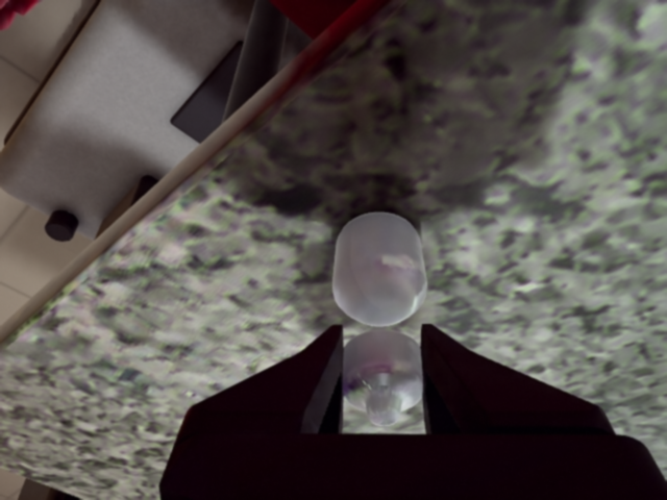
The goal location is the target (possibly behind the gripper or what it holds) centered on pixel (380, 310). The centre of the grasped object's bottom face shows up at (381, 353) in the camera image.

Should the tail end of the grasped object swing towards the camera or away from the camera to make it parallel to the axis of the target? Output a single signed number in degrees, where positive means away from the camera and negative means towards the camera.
0.9
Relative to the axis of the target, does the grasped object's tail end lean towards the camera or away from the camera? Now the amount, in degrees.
0.9° towards
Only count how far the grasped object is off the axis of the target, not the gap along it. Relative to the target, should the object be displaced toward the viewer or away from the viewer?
Away from the viewer
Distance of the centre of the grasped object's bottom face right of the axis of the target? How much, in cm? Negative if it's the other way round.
0.00
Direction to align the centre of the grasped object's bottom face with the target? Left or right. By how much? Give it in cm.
0.00 cm
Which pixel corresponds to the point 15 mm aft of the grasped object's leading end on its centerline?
(383, 399)
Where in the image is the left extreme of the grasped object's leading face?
(341, 354)
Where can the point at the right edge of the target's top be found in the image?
(408, 310)
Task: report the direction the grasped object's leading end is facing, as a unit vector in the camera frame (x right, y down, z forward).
[0.03, -0.69, 0.72]
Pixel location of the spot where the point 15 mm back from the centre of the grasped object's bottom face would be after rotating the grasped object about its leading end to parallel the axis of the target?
(383, 400)
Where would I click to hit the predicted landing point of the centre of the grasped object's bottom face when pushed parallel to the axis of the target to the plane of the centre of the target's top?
(380, 307)
